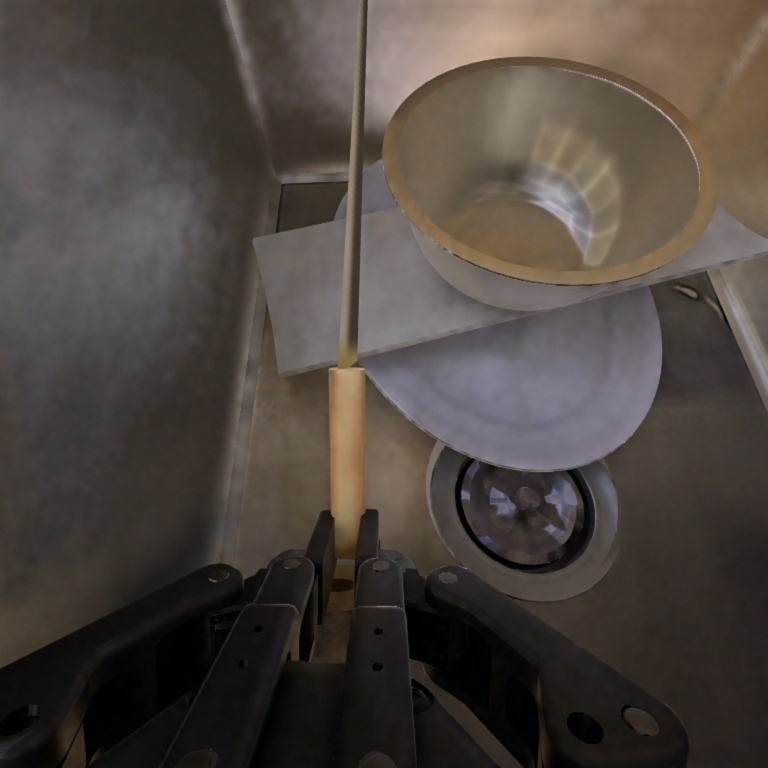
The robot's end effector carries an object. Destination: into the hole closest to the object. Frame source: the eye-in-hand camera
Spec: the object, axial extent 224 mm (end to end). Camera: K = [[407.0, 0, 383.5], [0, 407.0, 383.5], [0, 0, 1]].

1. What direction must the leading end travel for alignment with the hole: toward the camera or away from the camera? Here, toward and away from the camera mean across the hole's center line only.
toward
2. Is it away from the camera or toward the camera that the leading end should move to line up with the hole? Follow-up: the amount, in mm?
toward, 2.7 mm
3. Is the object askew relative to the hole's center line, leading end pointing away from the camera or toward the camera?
away
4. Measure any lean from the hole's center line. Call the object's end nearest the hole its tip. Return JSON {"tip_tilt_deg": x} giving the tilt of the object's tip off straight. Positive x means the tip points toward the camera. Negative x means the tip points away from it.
{"tip_tilt_deg": -14}
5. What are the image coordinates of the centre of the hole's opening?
(334, 584)
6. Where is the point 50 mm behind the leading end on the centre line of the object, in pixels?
(350, 425)
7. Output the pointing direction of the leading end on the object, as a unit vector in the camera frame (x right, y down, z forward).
[-0.03, 0.99, 0.15]
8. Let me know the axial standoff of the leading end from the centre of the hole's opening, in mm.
10.8 mm
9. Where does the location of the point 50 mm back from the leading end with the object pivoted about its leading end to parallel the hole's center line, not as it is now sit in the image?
(349, 421)
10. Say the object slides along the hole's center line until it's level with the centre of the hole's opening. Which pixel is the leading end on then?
(348, 581)
